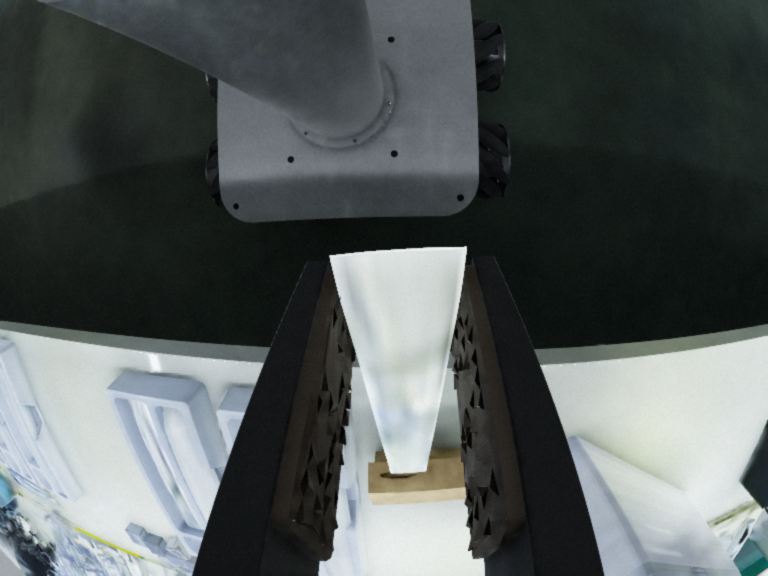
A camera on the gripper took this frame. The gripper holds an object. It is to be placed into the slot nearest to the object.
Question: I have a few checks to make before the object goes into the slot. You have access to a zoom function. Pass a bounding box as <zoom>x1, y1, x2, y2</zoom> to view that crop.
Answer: <zoom>360, 390, 460, 490</zoom>
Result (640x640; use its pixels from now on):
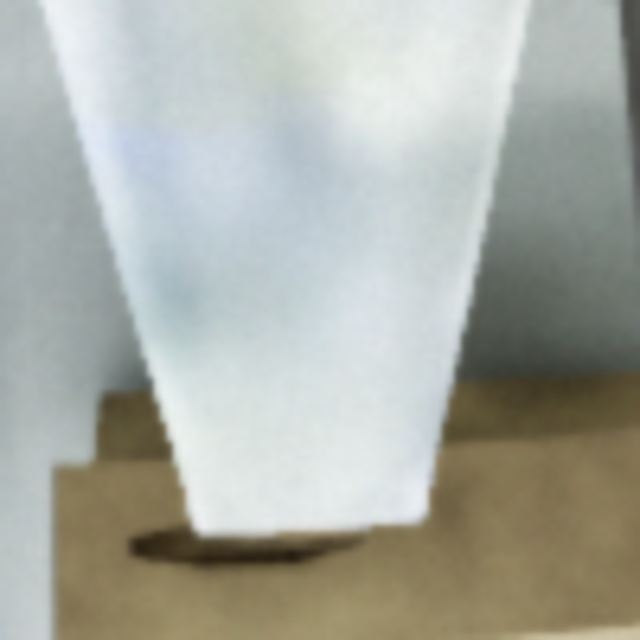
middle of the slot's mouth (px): (246, 542)
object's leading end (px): (309, 525)
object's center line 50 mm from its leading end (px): (303, 410)
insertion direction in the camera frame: [0.06, 0.72, 0.69]
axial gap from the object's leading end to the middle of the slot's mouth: 6.2 mm
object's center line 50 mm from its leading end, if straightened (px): (309, 333)
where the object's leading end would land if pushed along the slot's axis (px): (309, 543)
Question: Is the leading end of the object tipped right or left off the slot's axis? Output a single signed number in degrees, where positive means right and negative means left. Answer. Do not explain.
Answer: 0.8
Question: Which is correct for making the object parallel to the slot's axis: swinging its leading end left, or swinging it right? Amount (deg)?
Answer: left, 0.8°
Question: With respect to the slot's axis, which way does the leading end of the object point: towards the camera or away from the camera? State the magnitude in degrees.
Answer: away, 7.0°
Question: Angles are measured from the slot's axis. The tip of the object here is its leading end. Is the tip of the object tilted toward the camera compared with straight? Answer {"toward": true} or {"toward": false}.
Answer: {"toward": false}
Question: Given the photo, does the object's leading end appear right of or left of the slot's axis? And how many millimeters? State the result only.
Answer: right, 6.0 mm
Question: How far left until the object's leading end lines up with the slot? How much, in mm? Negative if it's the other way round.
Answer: 6.0
